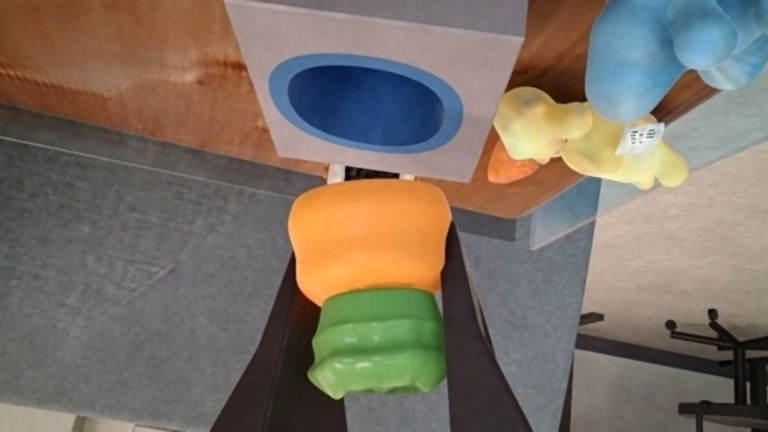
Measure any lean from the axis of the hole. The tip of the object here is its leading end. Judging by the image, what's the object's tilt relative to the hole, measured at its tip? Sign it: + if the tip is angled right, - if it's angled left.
-12°

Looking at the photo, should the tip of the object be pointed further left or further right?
It should be pointed further right.

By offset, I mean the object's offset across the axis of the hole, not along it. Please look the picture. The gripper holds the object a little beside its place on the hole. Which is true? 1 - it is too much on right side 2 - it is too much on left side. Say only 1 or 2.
1

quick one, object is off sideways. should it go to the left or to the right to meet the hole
to the left

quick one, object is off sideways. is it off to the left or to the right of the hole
to the right
